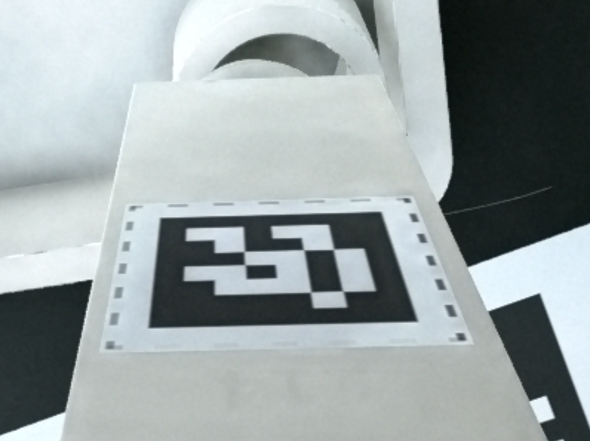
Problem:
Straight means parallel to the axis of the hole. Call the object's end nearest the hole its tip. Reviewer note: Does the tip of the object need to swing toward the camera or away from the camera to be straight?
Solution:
The tip needs to swing 5° toward the camera.
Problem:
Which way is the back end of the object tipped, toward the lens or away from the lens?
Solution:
Toward the lens
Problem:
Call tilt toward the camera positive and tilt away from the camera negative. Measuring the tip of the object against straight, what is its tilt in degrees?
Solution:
-5°
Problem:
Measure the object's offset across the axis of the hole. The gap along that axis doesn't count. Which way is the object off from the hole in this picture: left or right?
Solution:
left
